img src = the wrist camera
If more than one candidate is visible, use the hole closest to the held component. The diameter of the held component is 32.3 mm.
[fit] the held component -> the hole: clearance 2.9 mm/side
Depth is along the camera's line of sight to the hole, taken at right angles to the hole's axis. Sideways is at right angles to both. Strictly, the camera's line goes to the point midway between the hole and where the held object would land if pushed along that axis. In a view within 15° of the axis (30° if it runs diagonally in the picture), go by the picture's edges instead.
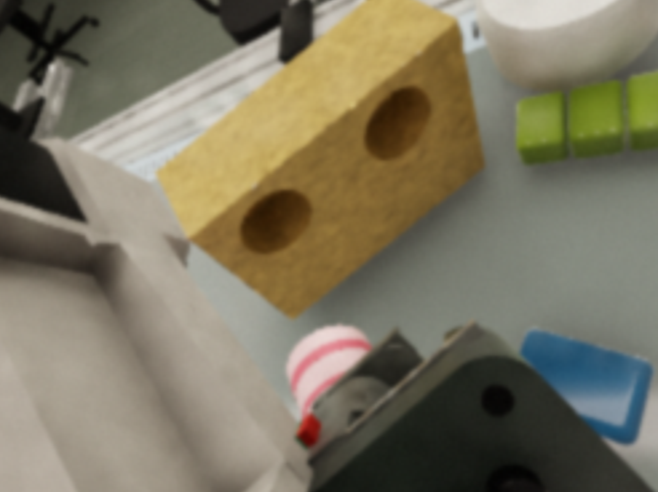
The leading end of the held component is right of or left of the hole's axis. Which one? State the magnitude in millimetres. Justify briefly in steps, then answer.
Leading end at (326, 355), hole at (276, 223)
Gap along the axis ≈ 75.0 mm
Pushed straight in, it lands at (248, 233)
Its miss has a component of 29.5 px left
Scale that way ≈ 2.1 px/mm
Offset = 29.5 / 2.1 = 14.0 mm
Answer: Left, 14.0 mm

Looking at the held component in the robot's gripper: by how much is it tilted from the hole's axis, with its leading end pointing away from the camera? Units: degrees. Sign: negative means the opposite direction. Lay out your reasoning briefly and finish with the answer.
If it were straight, the held component would be seen about 63° from end-on
It's seen about 50° from end-on
Its back end leans 63 - 50 = 13° towards the camera, so its leading end points away from the camera
Answer: 13

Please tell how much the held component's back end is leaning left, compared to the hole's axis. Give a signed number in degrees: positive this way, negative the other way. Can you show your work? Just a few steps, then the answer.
Leading end at (326, 355)
10 mm back along its center line: (336, 375)
If it were straight, that would be at (340, 377)
The difference has a component of 2.6 px left
At about 2.84 px/mm, that's 2.6 / 2.84 = 0.9 mm
Its back end leans asin(0.9 / 10) = 5° that way, so its leading end points right
Answer: 5
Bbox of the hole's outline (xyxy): [239, 189, 311, 253]
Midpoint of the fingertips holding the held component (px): (373, 428)
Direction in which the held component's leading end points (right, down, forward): [-0.31, -0.52, 0.79]
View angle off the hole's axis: 46 degrees
